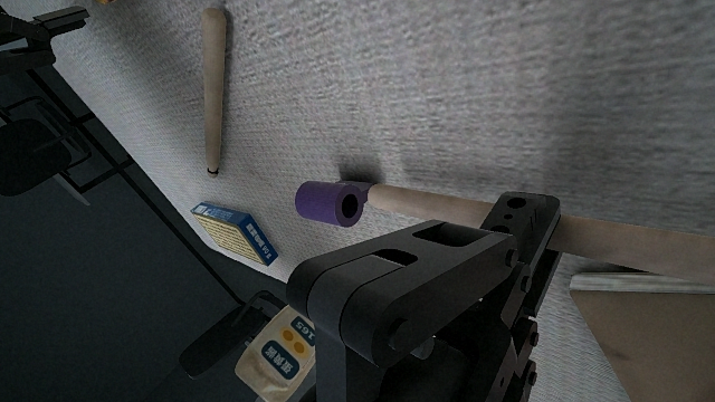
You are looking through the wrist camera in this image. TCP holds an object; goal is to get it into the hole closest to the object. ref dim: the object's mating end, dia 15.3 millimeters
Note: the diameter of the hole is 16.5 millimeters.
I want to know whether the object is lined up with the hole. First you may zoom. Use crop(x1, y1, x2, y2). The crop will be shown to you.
crop(290, 100, 440, 250)
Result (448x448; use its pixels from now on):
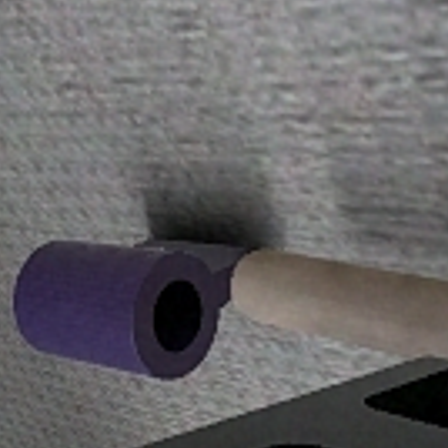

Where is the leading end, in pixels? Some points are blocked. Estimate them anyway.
(247, 281)

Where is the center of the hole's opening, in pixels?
(178, 316)

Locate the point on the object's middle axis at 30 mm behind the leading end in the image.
(364, 303)

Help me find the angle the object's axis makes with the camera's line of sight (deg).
47°

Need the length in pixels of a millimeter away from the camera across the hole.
3.0

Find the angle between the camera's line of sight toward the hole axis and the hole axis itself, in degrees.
48°

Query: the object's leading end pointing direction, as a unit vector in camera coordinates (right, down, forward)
[-0.69, -0.15, 0.71]

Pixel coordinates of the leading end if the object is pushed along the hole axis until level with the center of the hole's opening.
(177, 273)

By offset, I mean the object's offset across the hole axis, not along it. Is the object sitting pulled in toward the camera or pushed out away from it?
Pulled in toward the camera, 2.4 mm.

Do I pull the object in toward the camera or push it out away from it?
Push it out away from the camera, 2.4 mm.

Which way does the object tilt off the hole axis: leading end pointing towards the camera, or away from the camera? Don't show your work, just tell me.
away

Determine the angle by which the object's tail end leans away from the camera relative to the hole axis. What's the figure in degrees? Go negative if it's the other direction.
-4

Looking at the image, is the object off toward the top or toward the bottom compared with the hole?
It's off toward the top of the image.

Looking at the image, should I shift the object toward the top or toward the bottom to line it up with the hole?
Shift it toward the bottom of the image.
